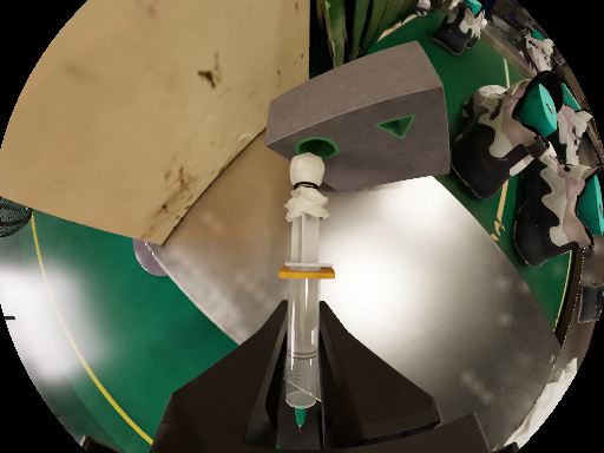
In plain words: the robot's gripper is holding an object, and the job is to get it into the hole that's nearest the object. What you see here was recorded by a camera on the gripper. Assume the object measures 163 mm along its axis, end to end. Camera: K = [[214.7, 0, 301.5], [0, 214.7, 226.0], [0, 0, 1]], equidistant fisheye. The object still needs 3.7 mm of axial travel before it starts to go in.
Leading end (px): (307, 156)
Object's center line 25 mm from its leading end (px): (306, 198)
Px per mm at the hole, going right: 1.8
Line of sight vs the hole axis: 58°
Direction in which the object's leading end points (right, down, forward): [0.02, -0.98, 0.20]
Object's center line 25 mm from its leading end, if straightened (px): (306, 198)
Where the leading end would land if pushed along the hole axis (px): (307, 151)
